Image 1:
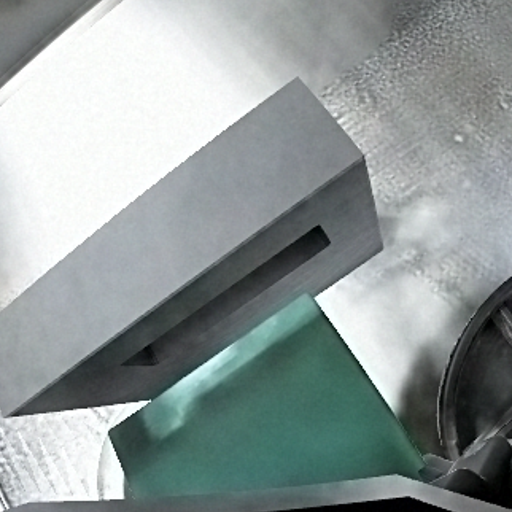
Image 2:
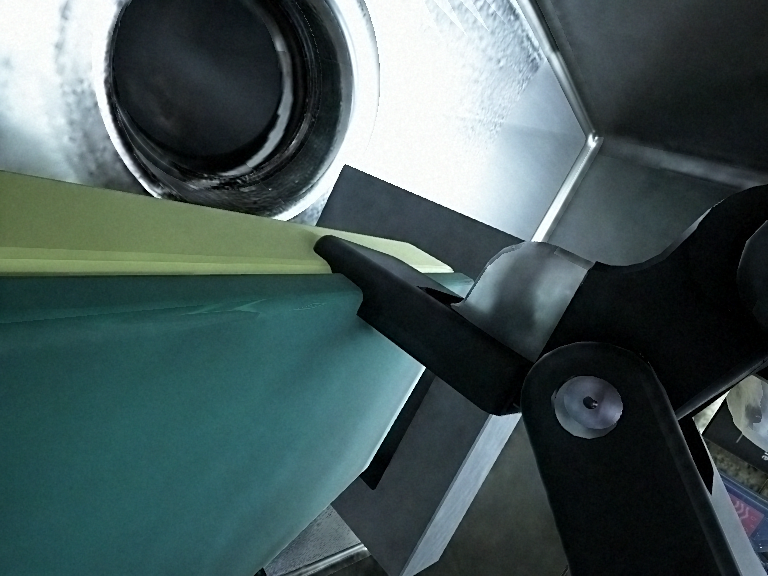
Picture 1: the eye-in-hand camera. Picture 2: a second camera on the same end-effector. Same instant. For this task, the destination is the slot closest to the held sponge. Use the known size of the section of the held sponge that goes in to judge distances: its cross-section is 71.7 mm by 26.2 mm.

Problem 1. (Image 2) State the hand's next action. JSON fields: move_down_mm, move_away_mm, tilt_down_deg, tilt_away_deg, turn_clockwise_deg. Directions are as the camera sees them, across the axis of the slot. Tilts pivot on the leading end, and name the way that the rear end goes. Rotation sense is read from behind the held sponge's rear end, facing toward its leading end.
{"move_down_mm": 9.2, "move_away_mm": 10.0, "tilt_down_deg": -12, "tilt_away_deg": 15, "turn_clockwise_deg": -3}
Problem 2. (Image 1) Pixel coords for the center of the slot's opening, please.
[228, 302]
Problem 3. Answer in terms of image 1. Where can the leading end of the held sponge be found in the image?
[219, 375]
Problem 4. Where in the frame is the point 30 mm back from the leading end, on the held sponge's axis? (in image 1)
[265, 460]
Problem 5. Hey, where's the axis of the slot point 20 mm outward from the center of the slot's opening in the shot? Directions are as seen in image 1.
[262, 358]
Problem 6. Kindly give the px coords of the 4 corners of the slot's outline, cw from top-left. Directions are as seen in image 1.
[118, 366], [319, 223], [332, 243], [155, 366]
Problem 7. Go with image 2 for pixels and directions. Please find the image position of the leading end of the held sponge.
[387, 356]
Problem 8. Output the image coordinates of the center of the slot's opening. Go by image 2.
[393, 384]
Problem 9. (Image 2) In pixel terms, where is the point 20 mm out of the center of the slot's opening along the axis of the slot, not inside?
[357, 384]
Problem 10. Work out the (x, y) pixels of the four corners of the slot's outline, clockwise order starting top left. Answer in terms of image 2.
[411, 280], [468, 314], [373, 492], [329, 443]
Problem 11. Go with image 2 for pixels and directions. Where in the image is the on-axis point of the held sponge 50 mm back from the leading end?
[302, 396]
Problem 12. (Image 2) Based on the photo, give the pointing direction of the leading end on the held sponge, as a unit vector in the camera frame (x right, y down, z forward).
[0.38, -0.03, 0.93]
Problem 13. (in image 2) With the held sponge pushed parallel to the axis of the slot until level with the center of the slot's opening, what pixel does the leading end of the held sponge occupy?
[416, 359]
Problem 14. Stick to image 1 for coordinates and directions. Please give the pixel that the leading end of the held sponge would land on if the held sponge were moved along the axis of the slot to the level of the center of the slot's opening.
[190, 325]
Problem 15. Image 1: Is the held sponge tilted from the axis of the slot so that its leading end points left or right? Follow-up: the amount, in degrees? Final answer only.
right, 1 degree
